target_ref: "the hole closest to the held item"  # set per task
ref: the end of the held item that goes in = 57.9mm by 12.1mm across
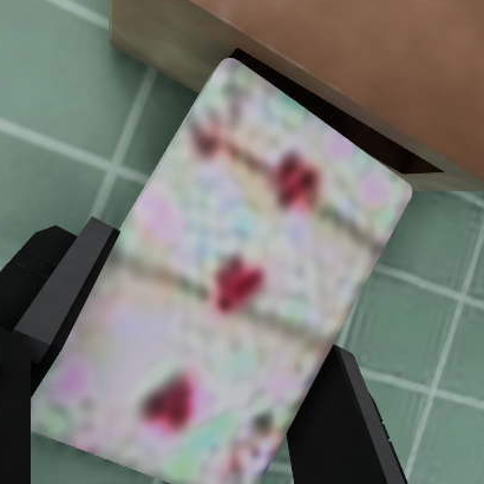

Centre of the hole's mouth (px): [333, 120]
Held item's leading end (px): [317, 126]
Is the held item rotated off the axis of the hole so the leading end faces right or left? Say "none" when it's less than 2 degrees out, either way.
Right
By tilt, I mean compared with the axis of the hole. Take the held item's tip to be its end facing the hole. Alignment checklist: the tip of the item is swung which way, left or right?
right
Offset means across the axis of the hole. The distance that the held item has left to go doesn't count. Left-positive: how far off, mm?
3.0 mm
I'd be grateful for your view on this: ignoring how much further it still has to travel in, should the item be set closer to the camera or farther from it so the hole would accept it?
farther
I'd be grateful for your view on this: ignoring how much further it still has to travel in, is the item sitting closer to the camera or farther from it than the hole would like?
closer
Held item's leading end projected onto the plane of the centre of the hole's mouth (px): [322, 114]
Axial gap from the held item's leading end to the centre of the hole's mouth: 3.5 mm
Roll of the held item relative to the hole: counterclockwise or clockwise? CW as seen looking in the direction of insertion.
Counterclockwise
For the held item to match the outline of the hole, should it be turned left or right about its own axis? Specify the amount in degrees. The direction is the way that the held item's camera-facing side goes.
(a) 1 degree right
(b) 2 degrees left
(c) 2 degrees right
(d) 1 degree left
c
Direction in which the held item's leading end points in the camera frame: [0.50, -0.87, 0.08]
